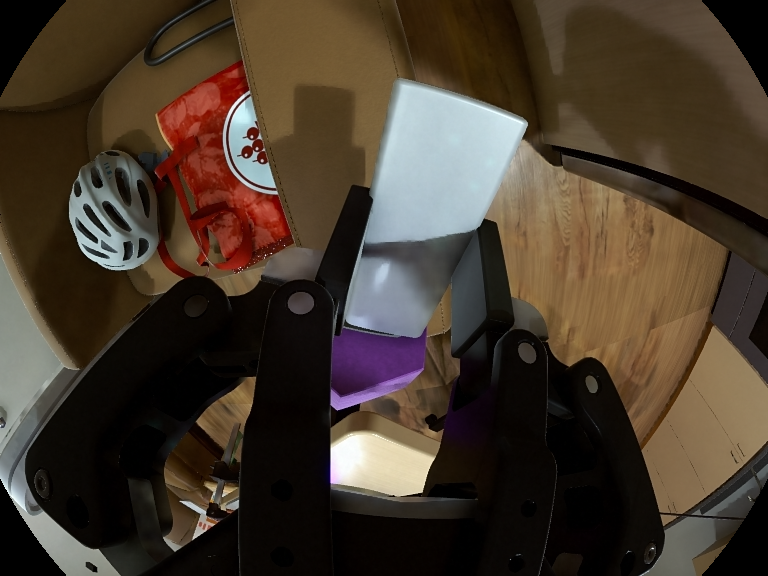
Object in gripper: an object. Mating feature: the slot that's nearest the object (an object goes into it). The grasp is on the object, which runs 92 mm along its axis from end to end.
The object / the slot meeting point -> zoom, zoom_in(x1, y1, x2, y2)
zoom_in(210, 10, 630, 430)
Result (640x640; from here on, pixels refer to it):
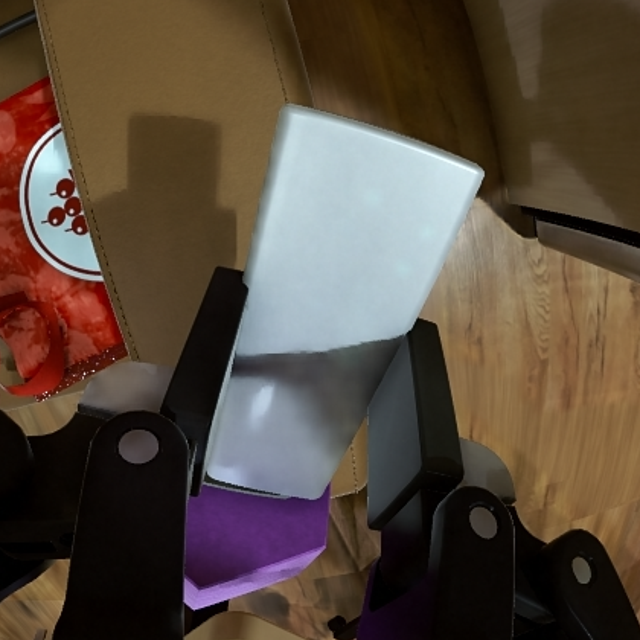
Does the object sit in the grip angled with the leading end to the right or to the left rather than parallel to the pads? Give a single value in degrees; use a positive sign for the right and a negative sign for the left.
1
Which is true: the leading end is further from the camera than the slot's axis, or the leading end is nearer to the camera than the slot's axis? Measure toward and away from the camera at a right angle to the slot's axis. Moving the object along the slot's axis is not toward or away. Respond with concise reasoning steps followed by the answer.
Leading end at (264, 481), slot at (224, 466)
Gap along the axis ≈ 1.1 mm
Pushed straight in, it lands at (263, 482)
Its miss has a component of 3.5 px nearer to the camera
Scale that way ≈ 3.17 px/mm
Offset = 3.5 / 3.17 = 1.1 mm
Answer: Nearer
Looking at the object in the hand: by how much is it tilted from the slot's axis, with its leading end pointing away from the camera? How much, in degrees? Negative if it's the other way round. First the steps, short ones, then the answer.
Leading end at (264, 481)
50 mm back along its center line: (315, 339)
If it were straight, that would be at (316, 361)
The difference has a component of 22.2 px further from the camera
At about 3.63 px/mm, that's 22.2 / 3.63 = 6.1 mm
Its tail end leans asin(6.1 / 50) = 7° that way, so its leading end points nearer to the camera
Answer: -7
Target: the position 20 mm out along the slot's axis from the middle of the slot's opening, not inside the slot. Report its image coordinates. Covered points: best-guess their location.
(234, 427)
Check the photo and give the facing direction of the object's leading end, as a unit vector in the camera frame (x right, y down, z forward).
[-0.20, 0.64, 0.74]
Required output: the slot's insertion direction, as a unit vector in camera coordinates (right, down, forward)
[-0.19, 0.55, 0.81]
